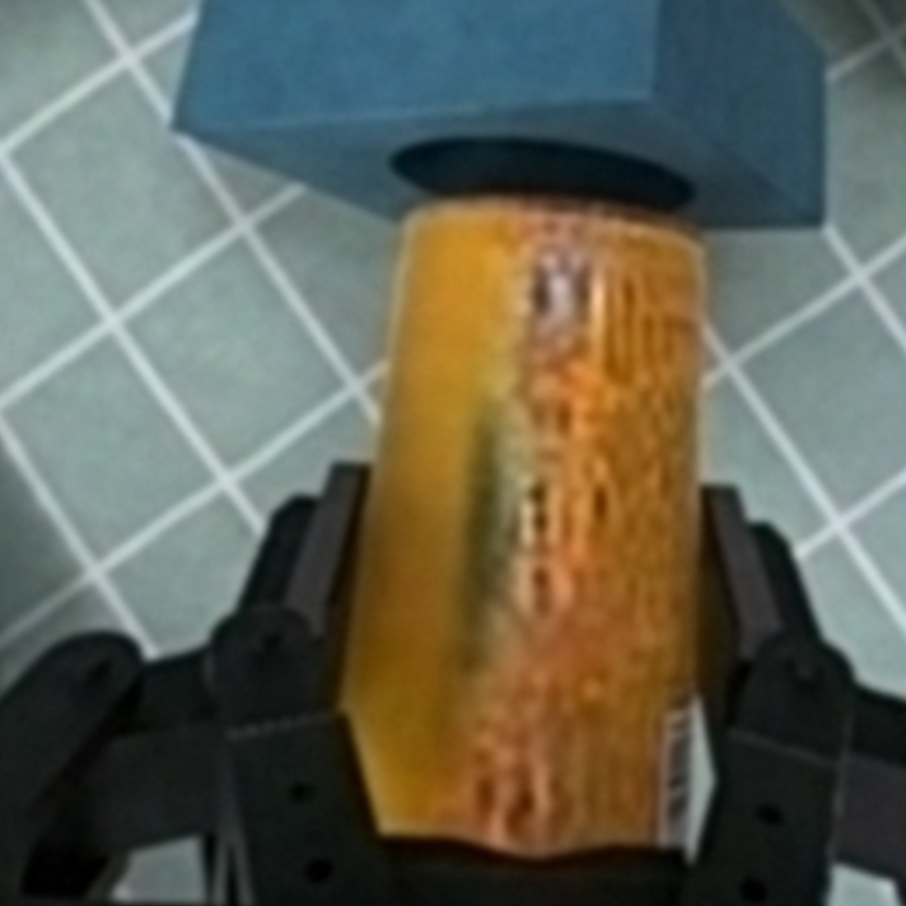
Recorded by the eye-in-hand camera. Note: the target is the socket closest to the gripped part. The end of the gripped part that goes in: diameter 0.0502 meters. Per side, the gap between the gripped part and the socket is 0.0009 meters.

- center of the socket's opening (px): (543, 182)
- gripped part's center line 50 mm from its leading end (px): (528, 572)
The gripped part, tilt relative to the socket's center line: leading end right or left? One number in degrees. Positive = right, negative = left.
-1
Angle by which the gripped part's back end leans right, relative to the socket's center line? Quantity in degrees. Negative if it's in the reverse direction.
1
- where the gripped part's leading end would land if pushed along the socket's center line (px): (561, 183)
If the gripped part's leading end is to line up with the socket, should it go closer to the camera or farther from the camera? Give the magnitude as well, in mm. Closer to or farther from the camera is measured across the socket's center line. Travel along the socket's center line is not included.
Unclear from this view: probably between 7.0 mm closer and 4.0 mm farther. I'd look again from closer, or from another side.
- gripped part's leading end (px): (556, 230)
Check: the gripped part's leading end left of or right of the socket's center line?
right
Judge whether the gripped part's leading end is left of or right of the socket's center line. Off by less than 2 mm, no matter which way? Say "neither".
right
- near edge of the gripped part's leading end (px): (561, 197)
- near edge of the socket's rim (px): (546, 139)
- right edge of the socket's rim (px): (695, 198)
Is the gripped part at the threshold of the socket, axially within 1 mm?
no
